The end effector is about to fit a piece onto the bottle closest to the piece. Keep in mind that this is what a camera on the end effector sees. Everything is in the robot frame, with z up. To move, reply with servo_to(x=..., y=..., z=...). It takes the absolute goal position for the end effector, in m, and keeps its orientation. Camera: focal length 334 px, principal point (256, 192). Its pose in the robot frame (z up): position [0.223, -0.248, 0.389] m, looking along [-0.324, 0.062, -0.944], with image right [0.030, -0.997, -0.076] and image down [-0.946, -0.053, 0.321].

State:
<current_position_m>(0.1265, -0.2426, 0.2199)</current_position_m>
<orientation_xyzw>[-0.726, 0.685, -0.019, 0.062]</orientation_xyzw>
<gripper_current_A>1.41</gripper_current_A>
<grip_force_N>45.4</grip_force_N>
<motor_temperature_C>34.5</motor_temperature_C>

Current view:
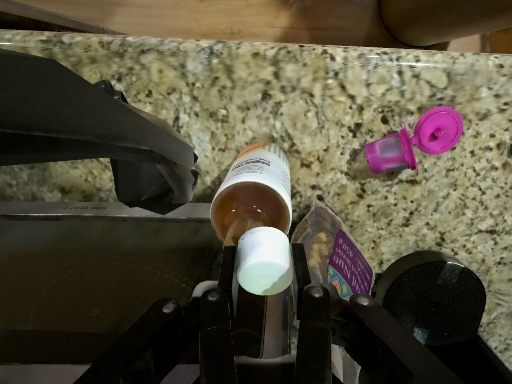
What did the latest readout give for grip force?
45.4 N
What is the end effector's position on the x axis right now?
0.1265
